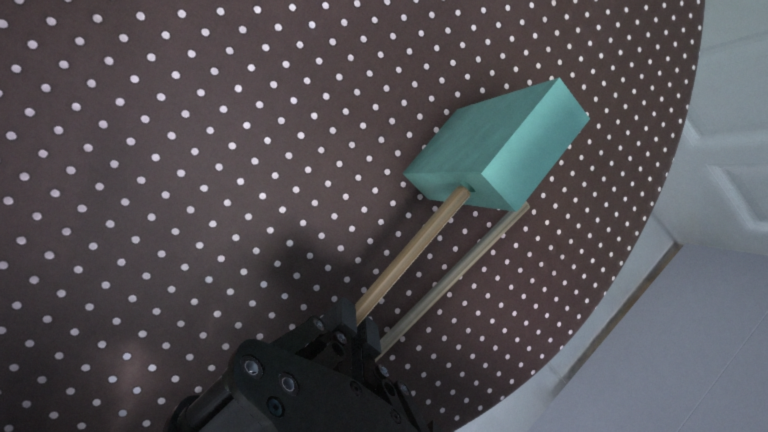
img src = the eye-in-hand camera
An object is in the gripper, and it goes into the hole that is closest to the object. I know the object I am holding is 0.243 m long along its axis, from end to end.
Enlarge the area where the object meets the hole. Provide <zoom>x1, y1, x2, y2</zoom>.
<zoom>410, 140, 510, 240</zoom>
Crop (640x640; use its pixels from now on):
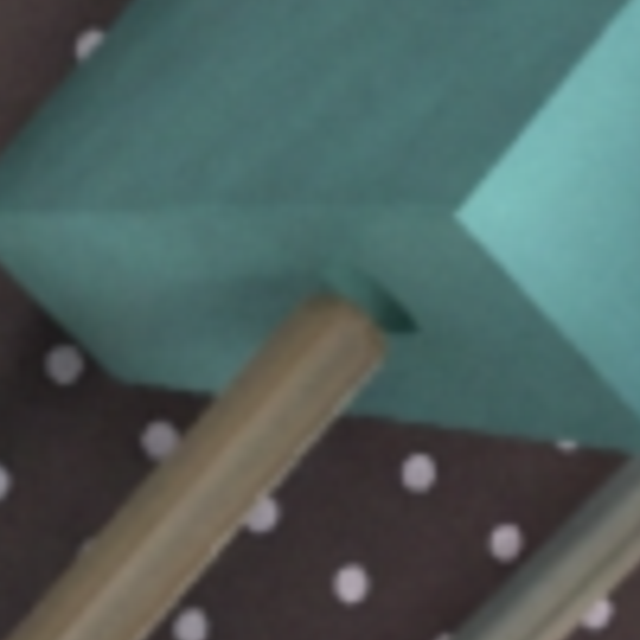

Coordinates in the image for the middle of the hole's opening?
x=368, y=299

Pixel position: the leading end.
x=357, y=312

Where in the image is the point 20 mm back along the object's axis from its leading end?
x=159, y=541

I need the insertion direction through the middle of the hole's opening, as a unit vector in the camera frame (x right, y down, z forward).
[0.64, -0.76, 0.14]

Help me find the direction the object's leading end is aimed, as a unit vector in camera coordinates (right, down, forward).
[0.66, -0.75, 0.07]

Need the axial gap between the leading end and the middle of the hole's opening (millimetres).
2 mm

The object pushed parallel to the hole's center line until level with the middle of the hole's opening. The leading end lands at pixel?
x=375, y=291

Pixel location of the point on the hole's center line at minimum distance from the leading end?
x=351, y=320

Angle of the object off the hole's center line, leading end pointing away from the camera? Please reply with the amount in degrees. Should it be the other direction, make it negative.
-3.8

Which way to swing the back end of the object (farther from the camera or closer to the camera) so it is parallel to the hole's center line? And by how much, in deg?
Closer, 3.8 degrees

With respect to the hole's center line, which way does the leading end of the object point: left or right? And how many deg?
Right, 1.6 degrees

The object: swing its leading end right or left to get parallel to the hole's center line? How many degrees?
Left, 1.6 degrees

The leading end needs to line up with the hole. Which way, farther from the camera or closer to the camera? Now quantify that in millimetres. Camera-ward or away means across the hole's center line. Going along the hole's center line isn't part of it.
Farther, 2 mm

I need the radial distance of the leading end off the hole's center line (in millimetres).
2 mm
